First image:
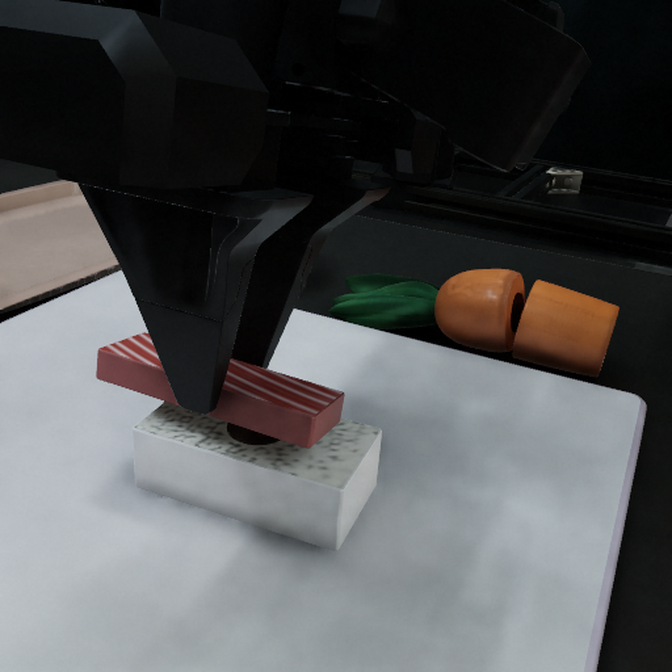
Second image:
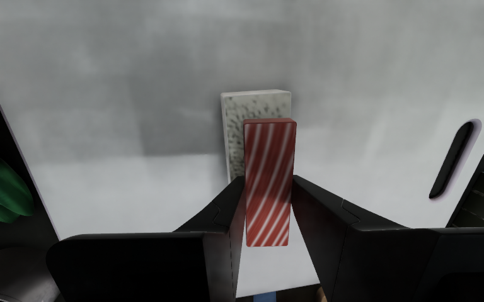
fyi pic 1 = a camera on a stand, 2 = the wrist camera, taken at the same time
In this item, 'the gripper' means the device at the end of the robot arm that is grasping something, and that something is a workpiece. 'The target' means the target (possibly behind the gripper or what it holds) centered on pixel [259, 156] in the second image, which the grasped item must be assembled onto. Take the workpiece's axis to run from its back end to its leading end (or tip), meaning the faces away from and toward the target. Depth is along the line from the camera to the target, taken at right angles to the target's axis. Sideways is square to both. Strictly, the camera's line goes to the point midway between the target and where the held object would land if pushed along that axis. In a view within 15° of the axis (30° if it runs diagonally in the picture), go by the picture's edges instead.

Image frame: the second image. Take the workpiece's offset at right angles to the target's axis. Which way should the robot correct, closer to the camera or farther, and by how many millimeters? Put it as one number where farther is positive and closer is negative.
-13.5 mm

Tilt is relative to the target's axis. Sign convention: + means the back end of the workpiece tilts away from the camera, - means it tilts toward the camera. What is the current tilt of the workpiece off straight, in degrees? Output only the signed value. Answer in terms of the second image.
-6.1

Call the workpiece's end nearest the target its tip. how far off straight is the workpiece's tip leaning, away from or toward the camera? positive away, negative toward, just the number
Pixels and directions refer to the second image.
+6.1°

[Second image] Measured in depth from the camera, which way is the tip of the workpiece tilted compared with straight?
Away from the camera

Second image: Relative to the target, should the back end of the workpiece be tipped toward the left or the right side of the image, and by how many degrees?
Toward the right side, 7.4 degrees
